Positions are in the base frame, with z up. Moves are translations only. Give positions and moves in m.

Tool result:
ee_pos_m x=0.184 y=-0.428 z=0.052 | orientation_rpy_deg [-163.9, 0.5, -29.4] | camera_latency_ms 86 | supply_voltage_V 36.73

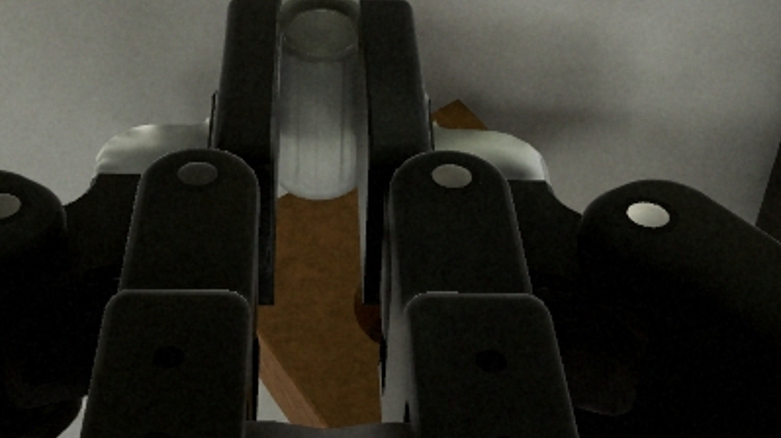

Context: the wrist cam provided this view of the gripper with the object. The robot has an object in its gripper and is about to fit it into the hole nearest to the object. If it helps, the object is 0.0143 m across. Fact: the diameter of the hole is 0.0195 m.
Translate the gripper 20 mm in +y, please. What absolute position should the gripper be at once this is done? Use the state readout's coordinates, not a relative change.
x=0.184 y=-0.408 z=0.052
